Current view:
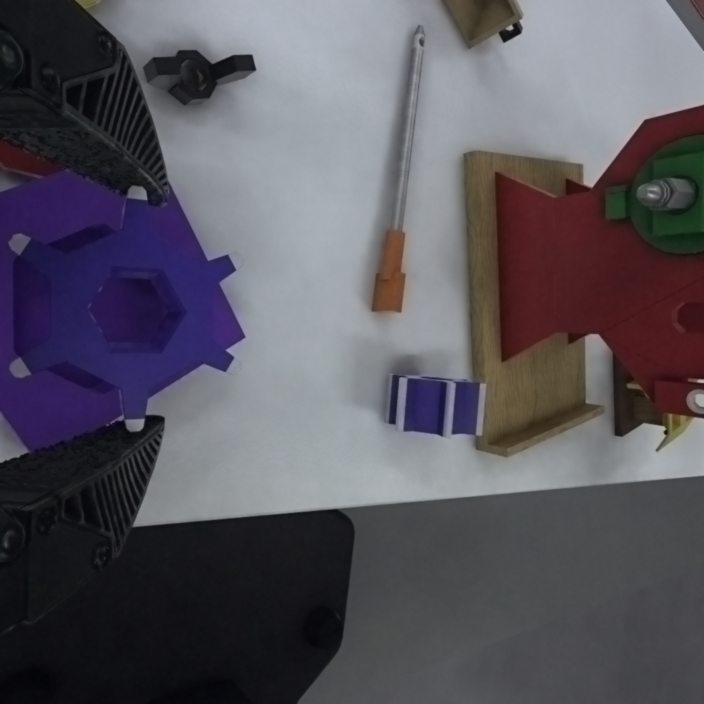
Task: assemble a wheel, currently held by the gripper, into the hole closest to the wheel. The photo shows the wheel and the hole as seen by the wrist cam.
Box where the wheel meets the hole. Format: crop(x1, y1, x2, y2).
crop(0, 160, 340, 500)
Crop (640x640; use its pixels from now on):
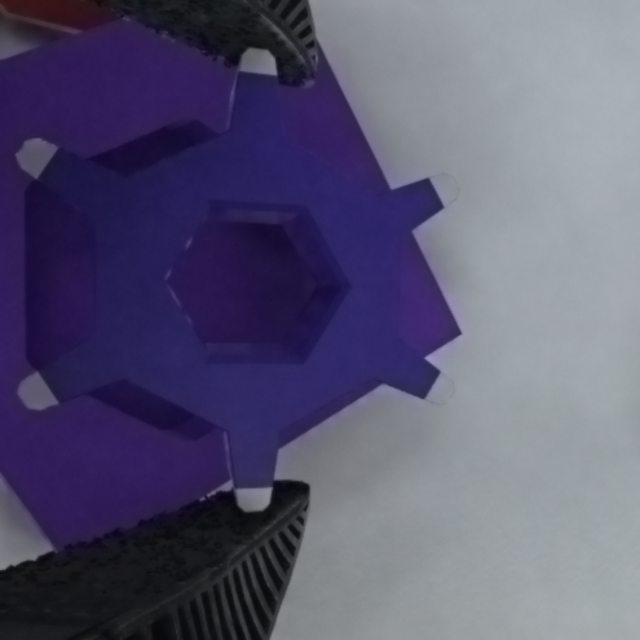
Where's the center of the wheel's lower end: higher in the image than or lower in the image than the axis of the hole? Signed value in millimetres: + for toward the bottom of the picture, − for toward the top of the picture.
0.0
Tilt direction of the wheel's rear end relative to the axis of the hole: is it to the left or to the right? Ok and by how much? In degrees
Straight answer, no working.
Left, 14 degrees
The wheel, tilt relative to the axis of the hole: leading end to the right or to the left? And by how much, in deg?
Right, 14 degrees
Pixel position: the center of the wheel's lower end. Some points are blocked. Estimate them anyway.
(243, 283)
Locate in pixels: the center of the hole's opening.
(190, 281)
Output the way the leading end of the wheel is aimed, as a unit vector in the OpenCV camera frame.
[-0.42, -0.07, 0.90]
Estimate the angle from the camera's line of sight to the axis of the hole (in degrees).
15 degrees
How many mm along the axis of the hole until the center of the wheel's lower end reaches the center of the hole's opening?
Can't tell exactly from nearly end-on: probably 42 to 69 mm. A look from the side would help.
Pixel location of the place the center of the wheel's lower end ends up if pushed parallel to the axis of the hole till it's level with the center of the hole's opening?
(164, 281)
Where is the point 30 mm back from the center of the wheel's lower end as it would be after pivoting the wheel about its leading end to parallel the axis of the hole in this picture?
(301, 284)
